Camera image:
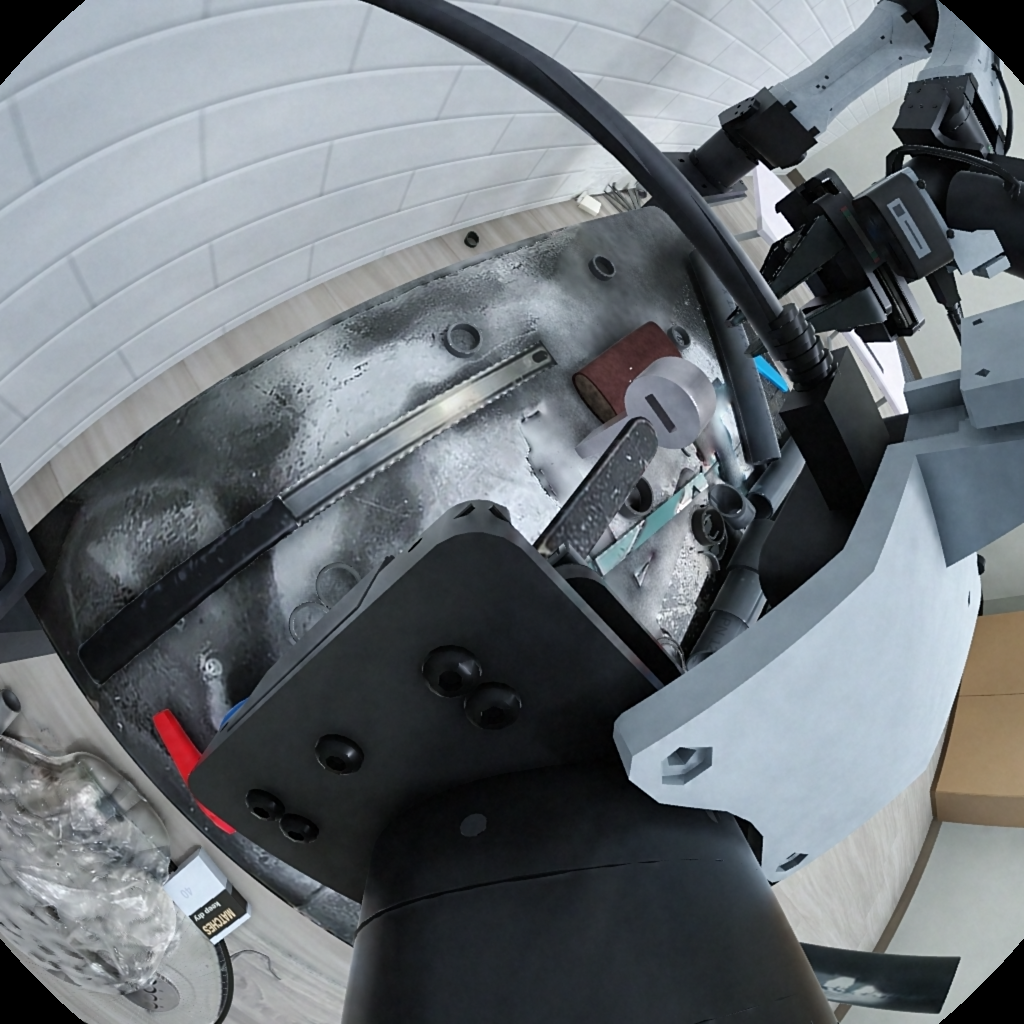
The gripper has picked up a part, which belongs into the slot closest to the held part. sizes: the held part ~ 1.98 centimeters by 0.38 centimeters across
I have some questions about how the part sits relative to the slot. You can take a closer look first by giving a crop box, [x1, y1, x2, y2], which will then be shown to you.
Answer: [530, 370, 740, 580]
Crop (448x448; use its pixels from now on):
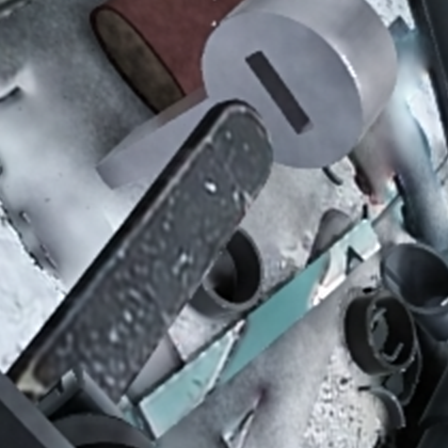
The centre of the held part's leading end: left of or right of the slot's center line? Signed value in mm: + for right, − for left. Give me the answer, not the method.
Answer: 0.2
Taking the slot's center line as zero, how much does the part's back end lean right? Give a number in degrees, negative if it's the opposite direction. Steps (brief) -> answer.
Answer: Leading end at (256, 119)
50 mm back along its center line: (146, 275)
If it were straight, that would be at (127, 260)
The difference has a component of 23.7 px right
At about 5.49 px/mm, that's 23.7 / 5.49 = 4.3 mm
Its back end leans asin(4.3 / 50) = 5° that way, so its leading end points left
Answer: 5
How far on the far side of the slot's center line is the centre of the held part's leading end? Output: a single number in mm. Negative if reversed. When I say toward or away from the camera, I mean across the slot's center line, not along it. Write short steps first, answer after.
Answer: Leading end at (256, 119), slot at (279, 93)
Gap along the axis ≈ 16.0 mm
Pushed straight in, it lands at (289, 83)
Its miss has a component of 13.4 px toward the camera
Scale that way ≈ 3.27 px/mm
Offset = 13.4 / 3.27 = 4.1 mm
Answer: -4.1
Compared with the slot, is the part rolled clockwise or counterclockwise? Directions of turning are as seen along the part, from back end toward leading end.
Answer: clockwise
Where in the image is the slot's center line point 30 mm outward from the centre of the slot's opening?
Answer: (215, 164)
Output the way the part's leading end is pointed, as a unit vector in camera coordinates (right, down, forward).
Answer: [0.58, -0.68, 0.46]
